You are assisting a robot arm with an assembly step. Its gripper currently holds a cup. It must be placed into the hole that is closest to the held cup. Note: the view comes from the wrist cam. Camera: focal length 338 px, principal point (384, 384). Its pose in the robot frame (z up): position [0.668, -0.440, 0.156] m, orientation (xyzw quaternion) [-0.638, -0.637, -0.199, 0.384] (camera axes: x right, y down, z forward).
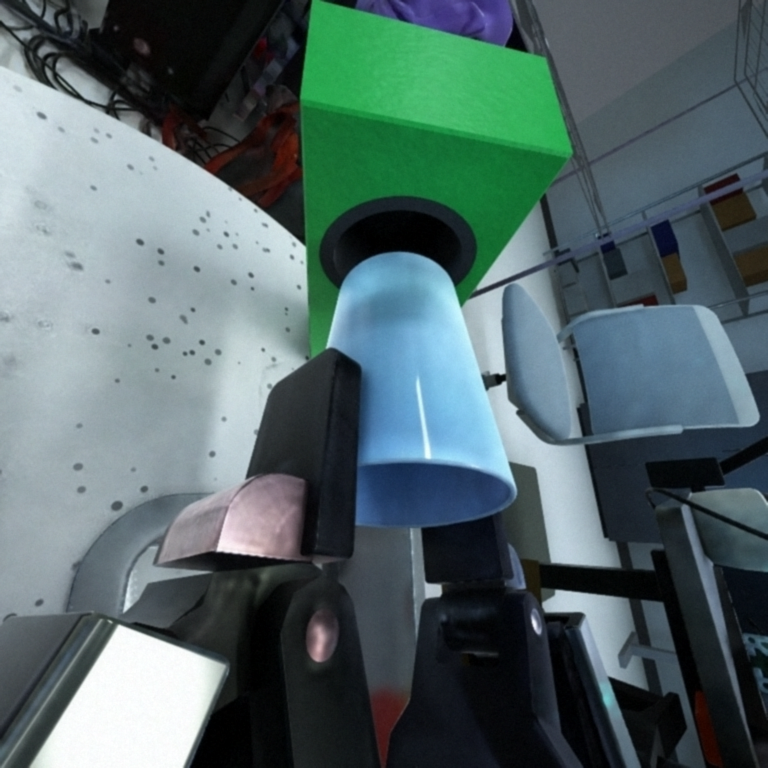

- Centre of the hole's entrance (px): (397, 262)
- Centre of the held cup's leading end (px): (396, 301)
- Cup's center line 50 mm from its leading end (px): (400, 437)
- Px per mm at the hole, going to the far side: 1.9
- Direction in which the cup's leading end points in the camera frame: [0.00, -0.82, 0.58]
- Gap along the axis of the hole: 16.4 mm
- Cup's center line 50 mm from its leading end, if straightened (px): (400, 452)
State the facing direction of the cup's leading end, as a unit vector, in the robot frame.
[-0.92, 0.34, -0.16]
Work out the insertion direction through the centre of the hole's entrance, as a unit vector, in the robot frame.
[-0.99, 0.15, 0.00]
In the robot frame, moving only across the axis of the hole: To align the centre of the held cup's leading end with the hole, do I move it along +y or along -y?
+y
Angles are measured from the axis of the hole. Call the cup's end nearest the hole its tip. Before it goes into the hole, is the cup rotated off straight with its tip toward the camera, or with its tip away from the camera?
It's rotated with its tip away from the camera.
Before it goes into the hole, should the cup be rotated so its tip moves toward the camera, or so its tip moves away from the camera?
It should be rotated so its tip moves toward the camera.
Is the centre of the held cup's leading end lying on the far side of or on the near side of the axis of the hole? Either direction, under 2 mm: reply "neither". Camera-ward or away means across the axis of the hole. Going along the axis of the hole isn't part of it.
neither
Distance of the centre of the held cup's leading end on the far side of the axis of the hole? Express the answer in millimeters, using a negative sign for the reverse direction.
-0.7
